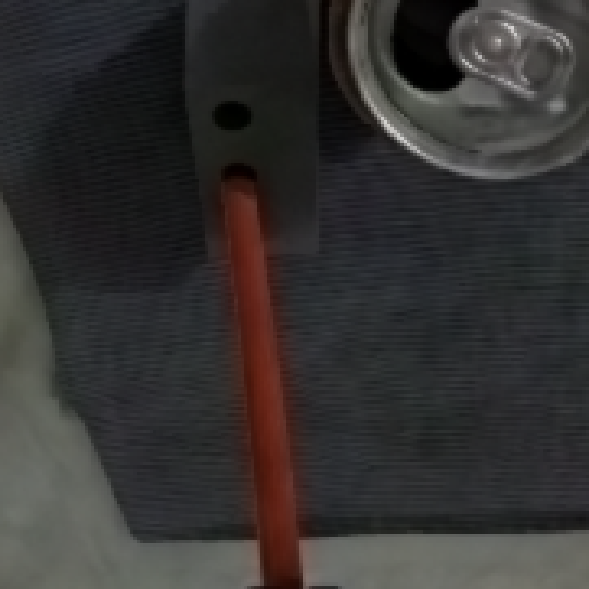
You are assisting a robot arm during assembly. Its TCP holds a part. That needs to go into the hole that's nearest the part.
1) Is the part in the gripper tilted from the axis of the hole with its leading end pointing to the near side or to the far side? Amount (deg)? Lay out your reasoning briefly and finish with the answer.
Leading end at (237, 185)
50 mm back along its center line: (256, 335)
If it were straight, that would be at (238, 338)
The difference has a component of 2.0 px to the near side
At about 2.6 px/mm, that's 2.0 / 2.6 = 0.8 mm
Its tail end leans asin(0.8 / 50) = 1° that way, so its leading end points to the far side
Answer: 1° to the far side
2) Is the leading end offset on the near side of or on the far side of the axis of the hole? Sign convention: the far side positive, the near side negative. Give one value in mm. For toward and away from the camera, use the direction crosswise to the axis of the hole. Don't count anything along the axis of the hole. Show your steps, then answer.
Leading end at (237, 185), hole at (238, 176)
Gap along the axis ≈ 7.9 mm
Pushed straight in, it lands at (237, 164)
Its miss has a component of 11.9 px to the near side
Scale that way ≈ 2.67 px/mm
Offset = 11.9 / 2.67 = 4.5 mm
Answer: -4.5
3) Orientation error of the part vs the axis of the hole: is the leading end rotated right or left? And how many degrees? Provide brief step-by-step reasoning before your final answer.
Leading end at (237, 185)
50 mm back along its center line: (256, 335)
If it were straight, that would be at (238, 338)
The difference has a component of 18.1 px right
At about 4.42 px/mm, that's 18.1 / 4.42 = 4.1 mm
Its tail end leans asin(4.1 / 50) = 5° that way, so its leading end points left
Answer: 5° left
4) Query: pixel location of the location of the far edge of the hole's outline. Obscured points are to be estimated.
(238, 189)
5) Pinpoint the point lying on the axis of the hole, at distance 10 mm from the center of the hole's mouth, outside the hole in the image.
(238, 202)
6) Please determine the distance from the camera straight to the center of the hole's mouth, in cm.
25.6 cm
